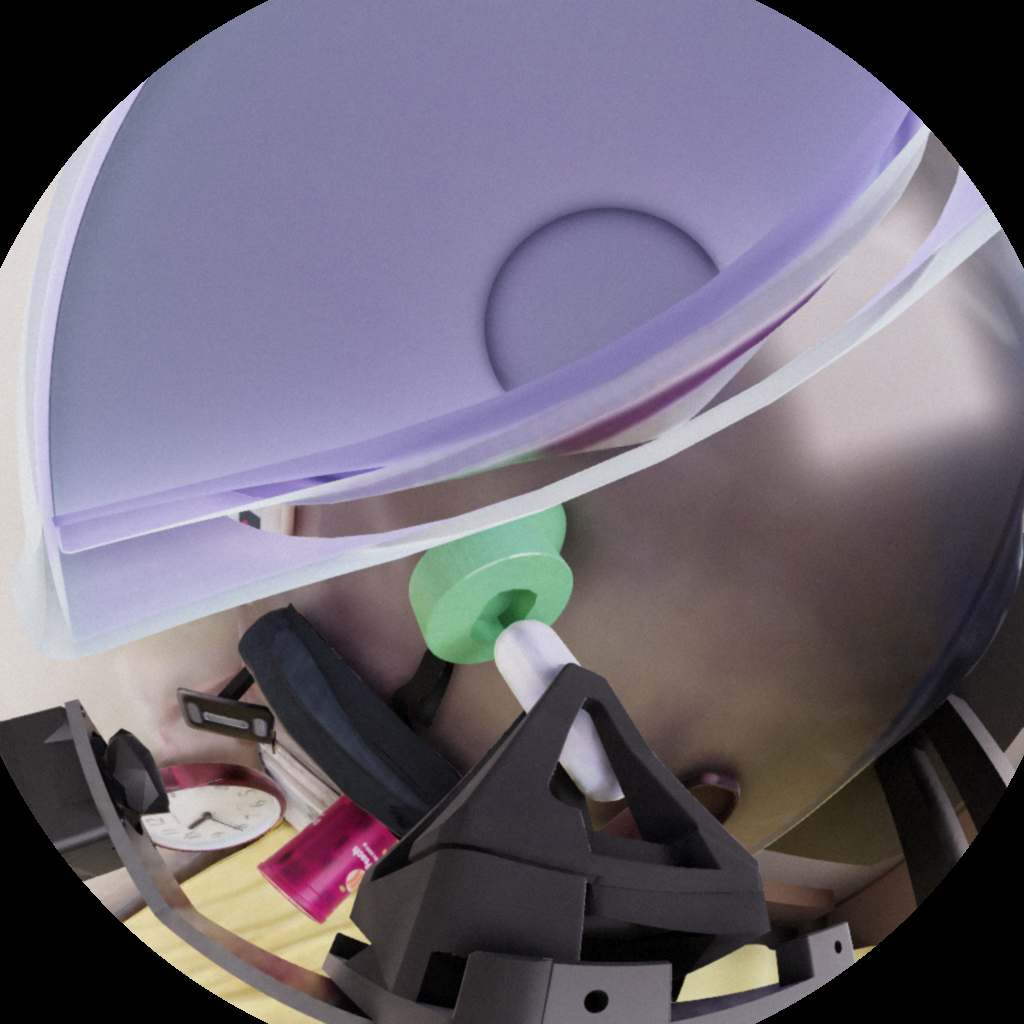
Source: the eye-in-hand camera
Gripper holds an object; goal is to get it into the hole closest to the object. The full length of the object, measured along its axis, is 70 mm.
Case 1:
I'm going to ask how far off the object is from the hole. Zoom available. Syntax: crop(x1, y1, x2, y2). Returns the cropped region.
crop(370, 490, 650, 770)
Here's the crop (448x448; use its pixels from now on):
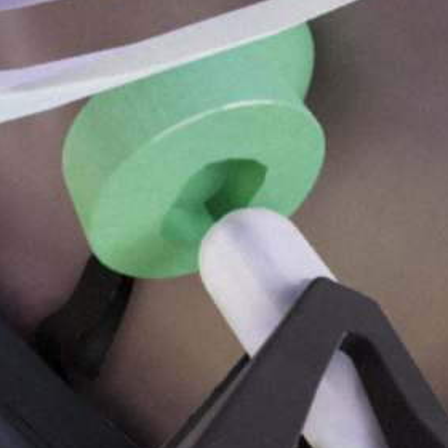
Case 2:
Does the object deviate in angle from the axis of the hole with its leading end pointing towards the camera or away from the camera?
towards
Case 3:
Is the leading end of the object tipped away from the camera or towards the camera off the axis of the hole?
towards
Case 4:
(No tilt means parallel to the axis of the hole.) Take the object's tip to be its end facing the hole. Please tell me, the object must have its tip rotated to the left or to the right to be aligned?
To the right.
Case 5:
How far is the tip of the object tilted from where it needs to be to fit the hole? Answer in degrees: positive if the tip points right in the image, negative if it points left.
-4°
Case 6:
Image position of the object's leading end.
(226, 222)
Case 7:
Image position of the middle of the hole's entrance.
(213, 201)
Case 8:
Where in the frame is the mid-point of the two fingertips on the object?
(309, 327)
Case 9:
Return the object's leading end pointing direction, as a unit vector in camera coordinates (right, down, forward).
[-0.50, -0.58, 0.64]
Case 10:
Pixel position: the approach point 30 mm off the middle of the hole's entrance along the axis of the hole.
(274, 303)
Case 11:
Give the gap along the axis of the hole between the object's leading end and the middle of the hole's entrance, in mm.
8.1 mm
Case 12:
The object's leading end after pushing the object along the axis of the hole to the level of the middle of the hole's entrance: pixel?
(211, 196)
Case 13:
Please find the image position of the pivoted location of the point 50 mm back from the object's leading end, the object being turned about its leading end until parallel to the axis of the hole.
(342, 412)
